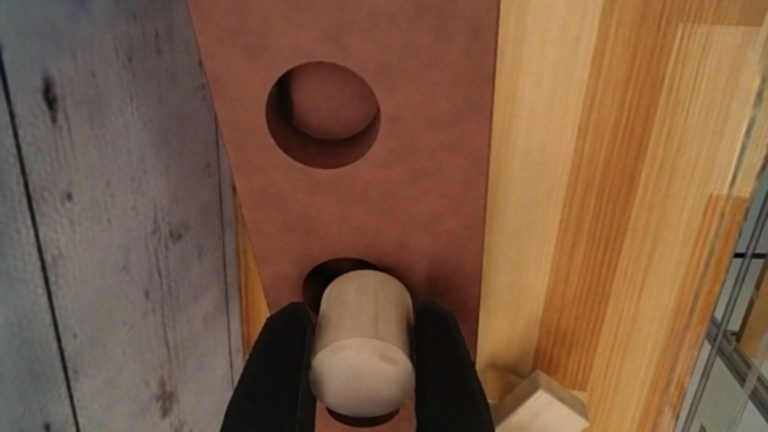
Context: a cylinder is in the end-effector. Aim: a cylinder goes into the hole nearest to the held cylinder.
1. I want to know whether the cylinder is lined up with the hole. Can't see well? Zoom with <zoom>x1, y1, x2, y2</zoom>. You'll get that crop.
<zoom>260, 200, 470, 410</zoom>
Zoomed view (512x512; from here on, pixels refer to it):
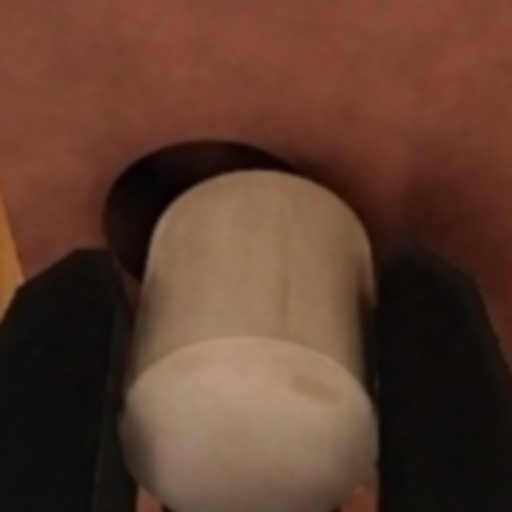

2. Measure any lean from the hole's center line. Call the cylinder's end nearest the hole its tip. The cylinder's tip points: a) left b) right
b

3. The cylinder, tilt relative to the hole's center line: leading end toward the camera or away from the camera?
away

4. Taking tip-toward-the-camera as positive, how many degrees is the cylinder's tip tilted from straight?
-6 degrees

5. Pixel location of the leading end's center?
(260, 259)

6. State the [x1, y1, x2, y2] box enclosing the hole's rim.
[102, 140, 323, 303]

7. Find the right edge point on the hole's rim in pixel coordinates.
(323, 230)

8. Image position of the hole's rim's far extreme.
(211, 303)

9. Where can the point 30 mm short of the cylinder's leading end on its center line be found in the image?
(249, 439)

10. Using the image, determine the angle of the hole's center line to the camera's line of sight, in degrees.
43 degrees

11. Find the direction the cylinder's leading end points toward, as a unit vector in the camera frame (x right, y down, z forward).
[0.01, -0.48, 0.88]

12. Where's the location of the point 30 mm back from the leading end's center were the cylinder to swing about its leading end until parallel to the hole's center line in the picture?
(256, 457)

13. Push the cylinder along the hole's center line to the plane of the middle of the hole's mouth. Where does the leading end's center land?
(261, 227)
